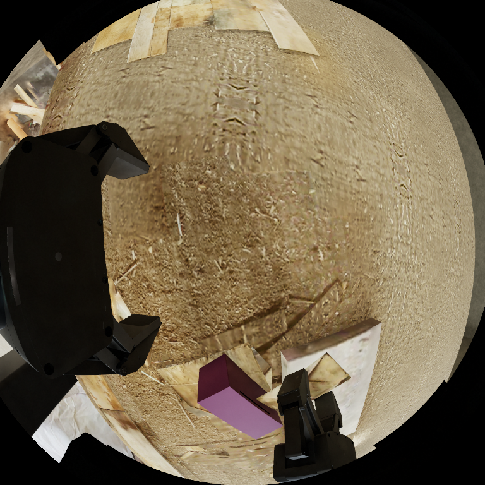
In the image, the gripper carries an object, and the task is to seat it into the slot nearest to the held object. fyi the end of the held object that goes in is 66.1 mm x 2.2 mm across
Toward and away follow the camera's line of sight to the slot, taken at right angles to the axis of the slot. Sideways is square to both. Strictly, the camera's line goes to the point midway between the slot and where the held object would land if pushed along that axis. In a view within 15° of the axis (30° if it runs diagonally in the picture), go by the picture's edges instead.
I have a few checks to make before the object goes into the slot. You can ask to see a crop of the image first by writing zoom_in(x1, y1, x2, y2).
zoom_in(160, 315, 330, 485)
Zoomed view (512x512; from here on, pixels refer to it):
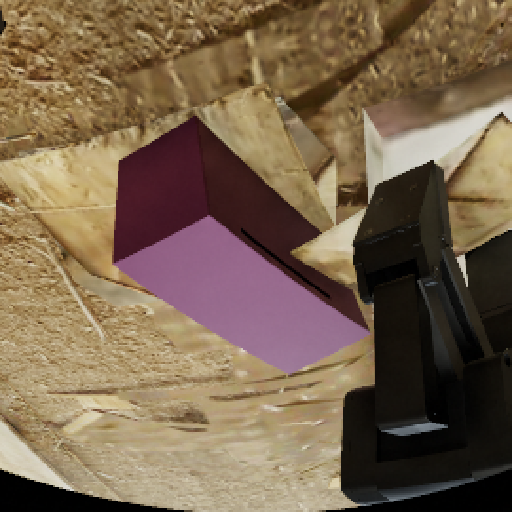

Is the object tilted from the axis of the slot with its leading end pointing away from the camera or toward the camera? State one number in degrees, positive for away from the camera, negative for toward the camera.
10.5

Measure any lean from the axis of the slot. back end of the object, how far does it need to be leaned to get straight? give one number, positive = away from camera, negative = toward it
+10.5°

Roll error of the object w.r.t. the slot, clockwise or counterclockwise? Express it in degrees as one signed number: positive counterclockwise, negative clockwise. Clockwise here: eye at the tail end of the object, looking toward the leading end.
2.3

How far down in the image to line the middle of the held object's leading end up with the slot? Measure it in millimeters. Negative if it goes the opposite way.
-13

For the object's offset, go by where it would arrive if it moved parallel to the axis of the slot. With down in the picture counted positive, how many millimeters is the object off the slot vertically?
13 mm

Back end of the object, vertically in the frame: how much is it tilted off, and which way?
5.0°, down

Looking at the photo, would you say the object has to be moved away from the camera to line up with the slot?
No

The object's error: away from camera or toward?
Away from the camera.
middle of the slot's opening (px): (289, 267)
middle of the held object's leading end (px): (331, 277)
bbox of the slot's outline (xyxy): [240, 227, 331, 300]
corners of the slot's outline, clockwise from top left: (240, 227), (329, 295), (331, 300), (241, 232)
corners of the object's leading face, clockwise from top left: (289, 251), (366, 294), (367, 298), (290, 255)
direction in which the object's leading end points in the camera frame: [-0.77, 0.63, 0.10]
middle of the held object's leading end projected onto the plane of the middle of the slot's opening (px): (324, 281)
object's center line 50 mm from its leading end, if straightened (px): (424, 218)
